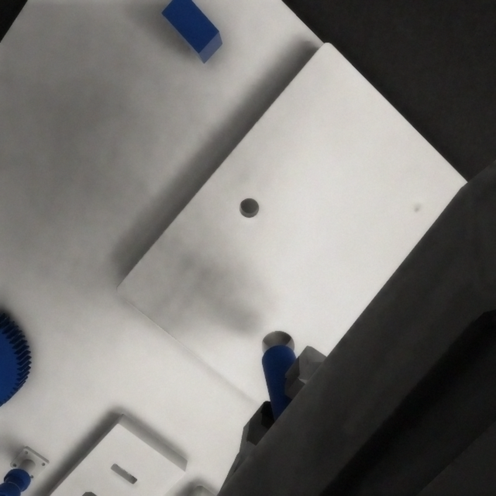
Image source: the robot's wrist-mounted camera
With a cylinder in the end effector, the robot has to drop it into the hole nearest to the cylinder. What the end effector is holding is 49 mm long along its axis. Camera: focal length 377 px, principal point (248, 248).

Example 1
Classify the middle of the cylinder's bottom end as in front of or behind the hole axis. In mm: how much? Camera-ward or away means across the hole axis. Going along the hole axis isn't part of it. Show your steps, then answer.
Leading end at (278, 359), hole at (277, 346)
Gap along the axis ≈ 18.9 mm
Pushed straight in, it lands at (276, 340)
Its miss has a component of 6.3 px toward the viewer
Scale that way ≈ 1.79 px/mm
Offset = 6.3 / 1.79 = 3.5 mm
Answer: 3.5 mm in front
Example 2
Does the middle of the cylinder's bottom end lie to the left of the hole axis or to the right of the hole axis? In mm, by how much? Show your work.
Leading end at (278, 359), hole at (277, 346)
Gap along the axis ≈ 18.9 mm
Pushed straight in, it lands at (276, 340)
Its miss has a component of 0.8 px to the left
Scale that way ≈ 1.96 px/mm
Offset = 0.8 / 1.96 = 0.4 mm
Answer: 0.4 mm left
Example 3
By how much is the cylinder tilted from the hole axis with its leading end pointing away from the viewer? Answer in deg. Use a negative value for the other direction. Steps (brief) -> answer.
Leading end at (278, 359)
20 mm back along its center line: (287, 388)
If it were straight, that would be at (281, 385)
The difference has a component of 4.1 px away from the viewer
At about 2.16 px/mm, that's 4.1 / 2.16 = 1.9 mm
Its tail end leans asin(1.9 / 20) = 5° that way, so its leading end points toward the viewer
Answer: -5
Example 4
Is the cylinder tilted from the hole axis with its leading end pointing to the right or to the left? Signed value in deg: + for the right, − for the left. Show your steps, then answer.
Leading end at (278, 359)
20 mm back along its center line: (287, 388)
If it were straight, that would be at (281, 385)
The difference has a component of 5.1 px to the right
At about 2.44 px/mm, that's 5.1 / 2.44 = 2.1 mm
Its tail end leans asin(2.1 / 20) = 6° that way, so its leading end points to the left
Answer: -6
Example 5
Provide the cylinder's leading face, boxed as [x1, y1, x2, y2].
[261, 344, 295, 373]
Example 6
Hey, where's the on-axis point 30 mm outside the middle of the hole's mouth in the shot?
(281, 380)
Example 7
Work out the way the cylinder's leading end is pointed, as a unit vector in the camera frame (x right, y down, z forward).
[-0.10, -0.31, 0.94]
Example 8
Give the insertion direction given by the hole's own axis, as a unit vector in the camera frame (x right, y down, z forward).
[0.02, -0.24, 0.97]
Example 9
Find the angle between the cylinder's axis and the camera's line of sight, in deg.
36
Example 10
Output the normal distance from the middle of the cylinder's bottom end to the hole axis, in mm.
3.5
